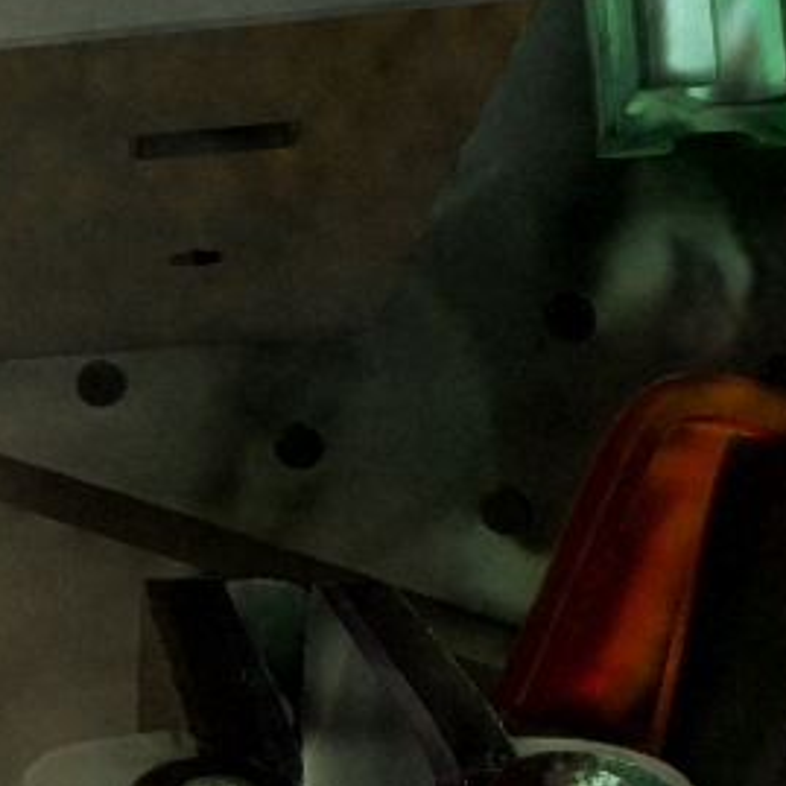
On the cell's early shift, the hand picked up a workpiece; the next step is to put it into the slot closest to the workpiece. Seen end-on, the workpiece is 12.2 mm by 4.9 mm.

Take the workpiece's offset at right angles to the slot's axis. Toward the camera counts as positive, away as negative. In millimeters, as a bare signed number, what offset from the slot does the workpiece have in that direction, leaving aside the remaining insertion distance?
-10.2

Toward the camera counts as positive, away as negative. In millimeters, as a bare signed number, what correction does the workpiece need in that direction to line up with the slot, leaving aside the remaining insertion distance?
10.2

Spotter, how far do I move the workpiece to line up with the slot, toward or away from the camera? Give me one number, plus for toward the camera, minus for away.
+10.2 mm

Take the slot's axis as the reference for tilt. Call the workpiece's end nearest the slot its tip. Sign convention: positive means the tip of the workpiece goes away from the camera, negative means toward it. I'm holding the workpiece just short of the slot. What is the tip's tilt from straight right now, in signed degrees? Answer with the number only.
3
